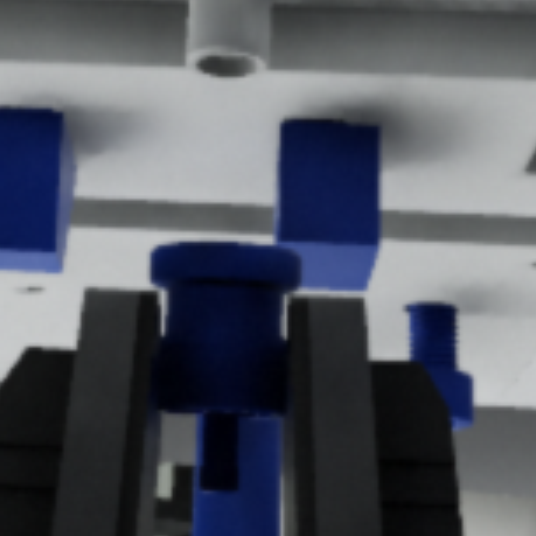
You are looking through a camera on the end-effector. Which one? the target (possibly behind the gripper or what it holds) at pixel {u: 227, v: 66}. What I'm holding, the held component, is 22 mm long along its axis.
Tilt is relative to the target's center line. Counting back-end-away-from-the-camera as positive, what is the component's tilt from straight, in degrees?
9 degrees

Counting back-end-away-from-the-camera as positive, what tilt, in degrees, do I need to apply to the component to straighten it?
-9 degrees

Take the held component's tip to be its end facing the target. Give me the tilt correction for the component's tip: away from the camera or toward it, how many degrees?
Away from the camera, 9°
